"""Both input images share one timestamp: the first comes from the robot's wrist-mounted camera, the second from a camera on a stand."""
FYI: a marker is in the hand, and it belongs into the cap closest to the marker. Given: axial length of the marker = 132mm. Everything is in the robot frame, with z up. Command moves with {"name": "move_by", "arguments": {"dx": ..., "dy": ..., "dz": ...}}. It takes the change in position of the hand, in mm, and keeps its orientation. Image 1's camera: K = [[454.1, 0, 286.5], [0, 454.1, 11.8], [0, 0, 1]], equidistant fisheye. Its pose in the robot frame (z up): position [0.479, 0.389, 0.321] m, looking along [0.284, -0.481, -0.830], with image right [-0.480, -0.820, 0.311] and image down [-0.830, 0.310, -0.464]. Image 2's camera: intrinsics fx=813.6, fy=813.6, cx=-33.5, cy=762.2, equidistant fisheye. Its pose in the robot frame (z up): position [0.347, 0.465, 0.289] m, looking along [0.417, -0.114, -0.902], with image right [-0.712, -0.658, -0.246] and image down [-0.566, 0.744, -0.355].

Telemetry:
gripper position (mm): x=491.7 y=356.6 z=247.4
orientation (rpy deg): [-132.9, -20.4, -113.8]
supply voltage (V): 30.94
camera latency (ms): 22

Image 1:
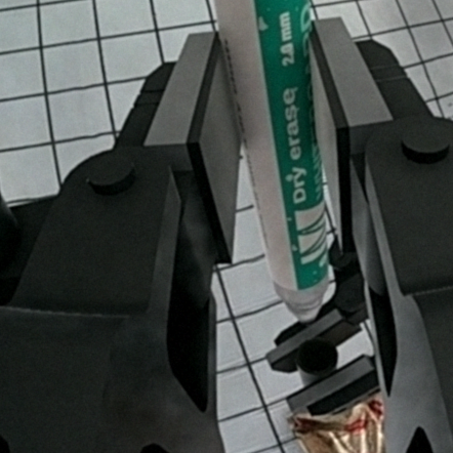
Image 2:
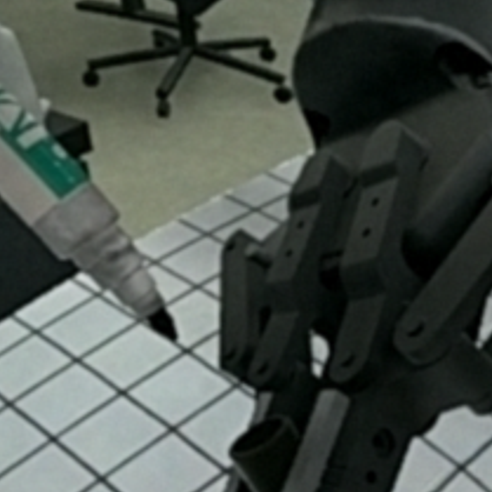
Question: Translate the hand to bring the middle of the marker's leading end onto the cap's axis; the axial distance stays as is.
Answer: {"name": "move_by", "arguments": {"dx": -2.3, "dy": -0.6, "dz": 2.0}}
